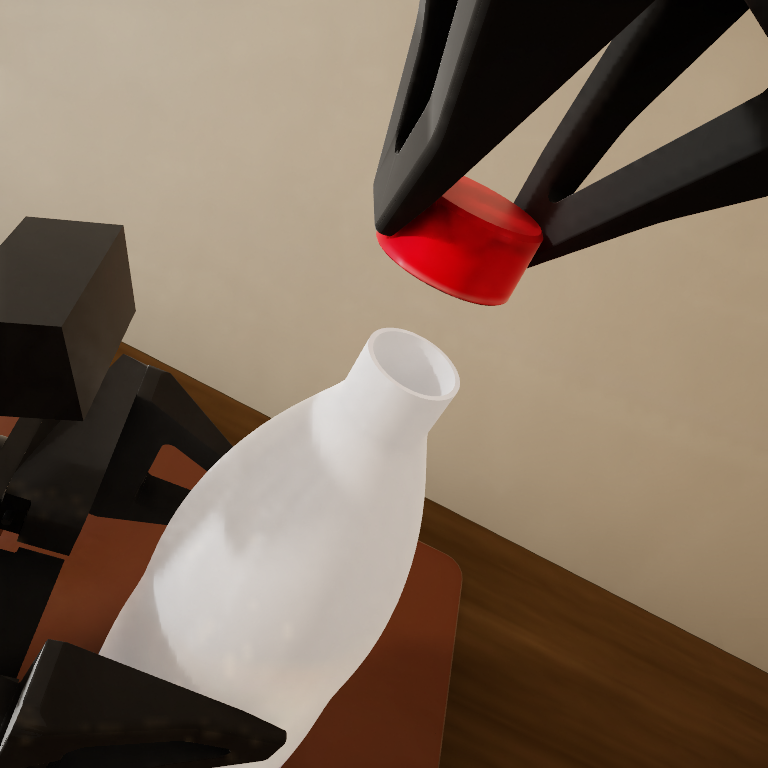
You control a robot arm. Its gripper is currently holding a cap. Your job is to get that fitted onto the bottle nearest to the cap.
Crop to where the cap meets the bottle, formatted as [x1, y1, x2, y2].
[290, 190, 570, 470]
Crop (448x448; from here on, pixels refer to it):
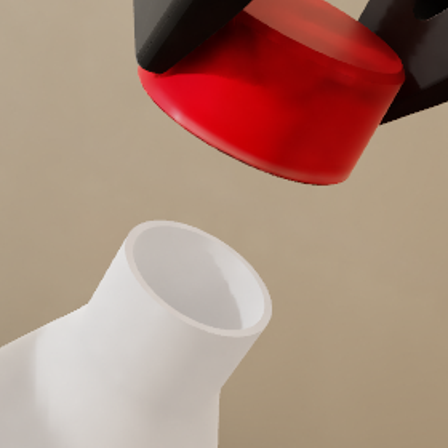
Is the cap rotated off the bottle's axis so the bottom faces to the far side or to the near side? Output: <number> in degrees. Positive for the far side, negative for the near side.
-5.3
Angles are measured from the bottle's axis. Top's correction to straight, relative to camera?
5.3° toward the camera.
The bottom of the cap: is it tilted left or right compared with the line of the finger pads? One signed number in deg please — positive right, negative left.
0.0
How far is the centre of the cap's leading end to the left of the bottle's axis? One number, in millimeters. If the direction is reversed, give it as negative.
6
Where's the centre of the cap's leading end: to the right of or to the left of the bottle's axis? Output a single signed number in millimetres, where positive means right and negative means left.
-6
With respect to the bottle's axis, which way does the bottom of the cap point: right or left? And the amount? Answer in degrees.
right, 3.3 deg
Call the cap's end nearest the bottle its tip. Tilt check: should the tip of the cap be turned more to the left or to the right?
left
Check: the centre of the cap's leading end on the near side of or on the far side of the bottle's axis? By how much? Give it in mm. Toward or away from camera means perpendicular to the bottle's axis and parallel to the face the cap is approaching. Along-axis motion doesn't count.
near side, 4 mm
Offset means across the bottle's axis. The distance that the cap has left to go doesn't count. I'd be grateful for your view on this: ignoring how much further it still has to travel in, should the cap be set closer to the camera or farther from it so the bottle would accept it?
farther
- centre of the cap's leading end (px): (244, 119)
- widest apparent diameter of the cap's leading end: 237 px
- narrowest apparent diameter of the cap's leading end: 74 px
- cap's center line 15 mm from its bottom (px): (299, 16)
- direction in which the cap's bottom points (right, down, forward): [-0.41, 0.77, 0.49]
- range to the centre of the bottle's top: 15.8 cm
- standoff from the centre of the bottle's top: 26 mm
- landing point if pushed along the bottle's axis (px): (156, 265)
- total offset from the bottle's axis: 7 mm
